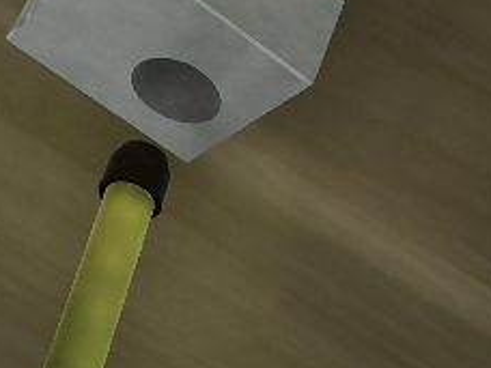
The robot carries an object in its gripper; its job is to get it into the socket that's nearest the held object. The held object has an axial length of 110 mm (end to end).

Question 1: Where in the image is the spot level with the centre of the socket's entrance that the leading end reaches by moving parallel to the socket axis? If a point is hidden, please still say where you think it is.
[179, 81]
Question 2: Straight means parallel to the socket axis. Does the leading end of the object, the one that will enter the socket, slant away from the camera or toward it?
away
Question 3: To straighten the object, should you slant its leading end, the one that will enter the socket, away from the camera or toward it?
toward
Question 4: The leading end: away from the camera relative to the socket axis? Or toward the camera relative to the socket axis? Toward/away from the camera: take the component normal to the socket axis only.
toward
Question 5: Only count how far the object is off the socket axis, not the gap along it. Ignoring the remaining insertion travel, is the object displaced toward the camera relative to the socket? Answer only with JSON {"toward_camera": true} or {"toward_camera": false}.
{"toward_camera": true}
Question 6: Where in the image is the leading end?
[143, 159]
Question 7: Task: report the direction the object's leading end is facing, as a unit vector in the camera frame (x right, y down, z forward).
[0.32, -0.77, 0.55]
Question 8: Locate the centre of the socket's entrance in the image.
[175, 91]
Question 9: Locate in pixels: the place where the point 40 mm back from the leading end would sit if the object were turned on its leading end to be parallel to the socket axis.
[54, 355]
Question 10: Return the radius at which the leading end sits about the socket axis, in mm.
3.3 mm
